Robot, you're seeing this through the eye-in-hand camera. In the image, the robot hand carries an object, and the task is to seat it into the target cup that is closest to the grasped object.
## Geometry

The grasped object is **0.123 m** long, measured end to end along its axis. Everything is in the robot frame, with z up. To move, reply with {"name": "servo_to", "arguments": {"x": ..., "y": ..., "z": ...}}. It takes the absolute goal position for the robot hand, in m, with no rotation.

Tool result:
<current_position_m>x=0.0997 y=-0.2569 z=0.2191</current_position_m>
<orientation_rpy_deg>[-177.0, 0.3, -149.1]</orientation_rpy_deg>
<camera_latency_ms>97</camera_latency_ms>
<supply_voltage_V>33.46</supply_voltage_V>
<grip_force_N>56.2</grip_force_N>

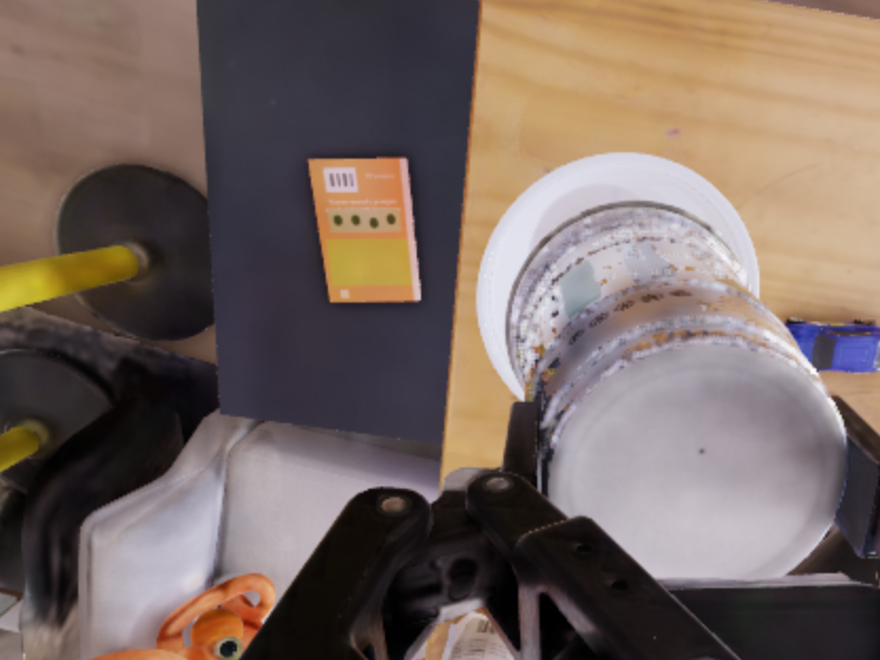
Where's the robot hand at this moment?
x=0.0997 y=-0.2569 z=0.2191
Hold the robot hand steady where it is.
{"name": "servo_to", "arguments": {"x": 0.0997, "y": -0.2569, "z": 0.2191}}
